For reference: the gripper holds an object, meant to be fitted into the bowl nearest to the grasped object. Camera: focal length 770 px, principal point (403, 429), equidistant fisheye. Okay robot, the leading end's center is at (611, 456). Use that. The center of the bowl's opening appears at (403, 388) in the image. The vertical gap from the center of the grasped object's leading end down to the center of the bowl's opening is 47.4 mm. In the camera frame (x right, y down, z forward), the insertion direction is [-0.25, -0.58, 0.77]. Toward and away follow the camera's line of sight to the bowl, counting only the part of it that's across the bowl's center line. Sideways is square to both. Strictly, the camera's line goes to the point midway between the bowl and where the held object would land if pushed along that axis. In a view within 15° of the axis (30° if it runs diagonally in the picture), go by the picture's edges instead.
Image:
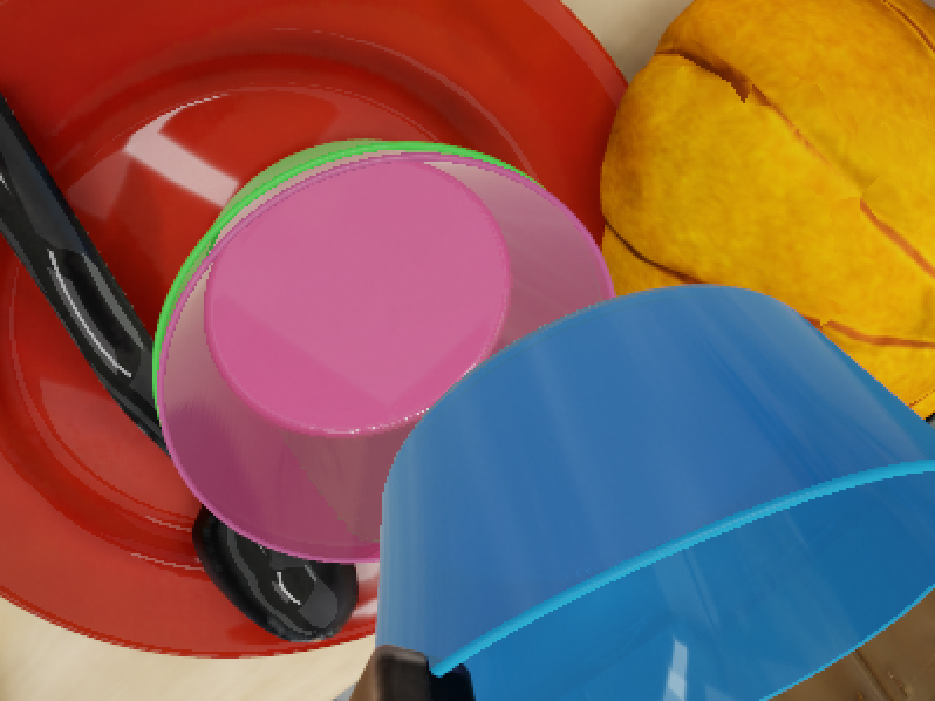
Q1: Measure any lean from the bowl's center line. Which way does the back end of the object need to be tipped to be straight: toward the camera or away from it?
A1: The back end needs to be tipped toward the camera.
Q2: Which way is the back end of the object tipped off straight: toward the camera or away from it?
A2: The back end is tipped away from the camera.
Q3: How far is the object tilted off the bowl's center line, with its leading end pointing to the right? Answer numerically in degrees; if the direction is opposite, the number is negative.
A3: 9
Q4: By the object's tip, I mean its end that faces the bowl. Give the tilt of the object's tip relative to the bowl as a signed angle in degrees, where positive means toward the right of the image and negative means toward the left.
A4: +9°
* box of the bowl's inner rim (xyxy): [165, 163, 612, 555]
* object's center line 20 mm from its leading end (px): (646, 538)
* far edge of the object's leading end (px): (648, 540)
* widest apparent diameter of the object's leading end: 458 px
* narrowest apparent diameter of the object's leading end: 246 px
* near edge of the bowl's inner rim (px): (274, 205)
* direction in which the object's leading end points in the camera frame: [-0.21, -0.77, 0.61]
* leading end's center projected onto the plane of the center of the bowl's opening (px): (525, 341)
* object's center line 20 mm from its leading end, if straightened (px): (657, 520)
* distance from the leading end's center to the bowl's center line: 32.8 mm
